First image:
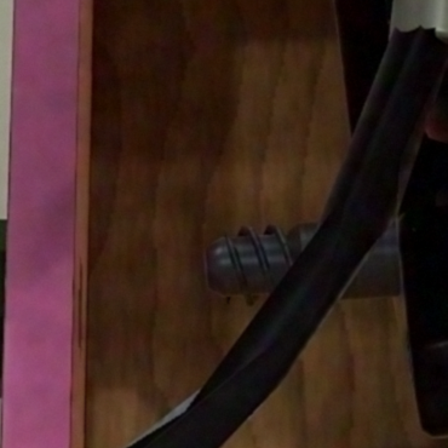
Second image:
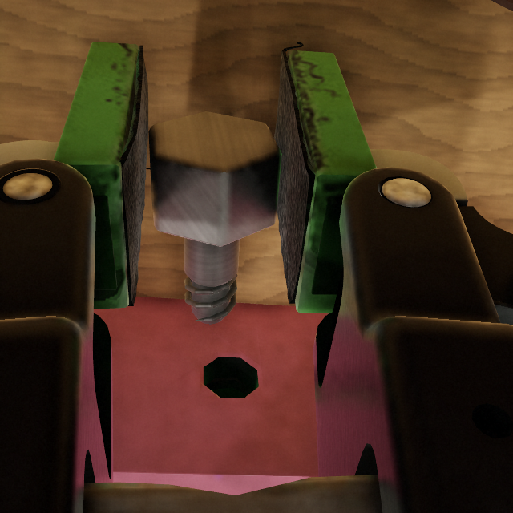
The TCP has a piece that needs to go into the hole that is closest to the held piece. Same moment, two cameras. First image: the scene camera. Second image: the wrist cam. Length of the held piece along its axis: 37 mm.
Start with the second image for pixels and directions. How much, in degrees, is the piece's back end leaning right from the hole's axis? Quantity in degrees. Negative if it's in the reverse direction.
-5
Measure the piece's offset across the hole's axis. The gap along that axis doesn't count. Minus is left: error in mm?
-6 mm
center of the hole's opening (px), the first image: (80, 308)
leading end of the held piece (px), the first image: (205, 268)
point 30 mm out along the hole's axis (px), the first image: (330, 309)
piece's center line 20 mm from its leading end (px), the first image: (370, 258)
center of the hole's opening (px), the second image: (231, 374)
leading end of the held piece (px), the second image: (210, 316)
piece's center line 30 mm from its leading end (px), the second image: (213, 176)
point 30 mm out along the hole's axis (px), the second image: (251, 256)
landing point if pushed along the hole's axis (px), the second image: (202, 371)
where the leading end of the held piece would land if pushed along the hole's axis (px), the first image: (81, 267)
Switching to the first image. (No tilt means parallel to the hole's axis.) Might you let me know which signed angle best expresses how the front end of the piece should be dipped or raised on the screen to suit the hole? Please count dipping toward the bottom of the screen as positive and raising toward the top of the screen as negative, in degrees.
-4°
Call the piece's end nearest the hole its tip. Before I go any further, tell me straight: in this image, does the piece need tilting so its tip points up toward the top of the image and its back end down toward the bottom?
Yes
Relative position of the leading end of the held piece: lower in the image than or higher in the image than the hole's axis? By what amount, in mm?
higher, 5 mm
